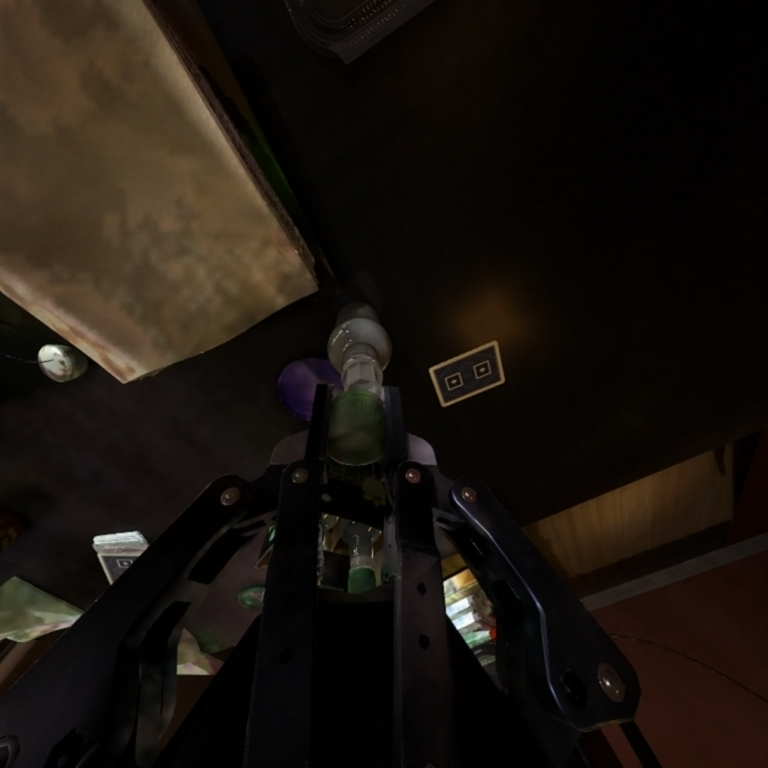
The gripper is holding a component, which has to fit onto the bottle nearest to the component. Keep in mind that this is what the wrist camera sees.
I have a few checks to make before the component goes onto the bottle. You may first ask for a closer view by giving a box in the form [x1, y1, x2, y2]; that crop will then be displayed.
[300, 320, 420, 440]
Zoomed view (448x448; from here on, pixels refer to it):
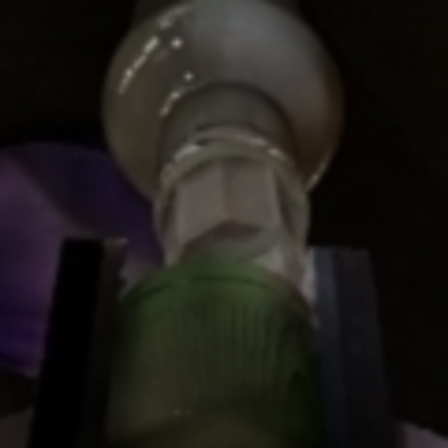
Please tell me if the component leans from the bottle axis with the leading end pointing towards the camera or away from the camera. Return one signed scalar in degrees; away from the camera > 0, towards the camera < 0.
-14.5
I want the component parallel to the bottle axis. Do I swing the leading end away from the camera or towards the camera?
Away
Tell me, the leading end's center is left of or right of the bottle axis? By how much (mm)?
3.2 mm left
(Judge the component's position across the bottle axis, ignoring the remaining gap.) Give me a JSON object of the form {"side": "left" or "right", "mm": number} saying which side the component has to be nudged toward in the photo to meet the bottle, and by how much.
{"side": "right", "mm": 3.2}
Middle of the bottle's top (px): (236, 277)
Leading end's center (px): (214, 329)
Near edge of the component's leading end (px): (209, 256)
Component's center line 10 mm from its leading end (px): (214, 391)
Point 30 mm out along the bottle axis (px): (246, 411)
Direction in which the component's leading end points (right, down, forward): [-0.08, -0.66, 0.74]
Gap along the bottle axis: 12.9 mm
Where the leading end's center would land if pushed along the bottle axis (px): (213, 278)
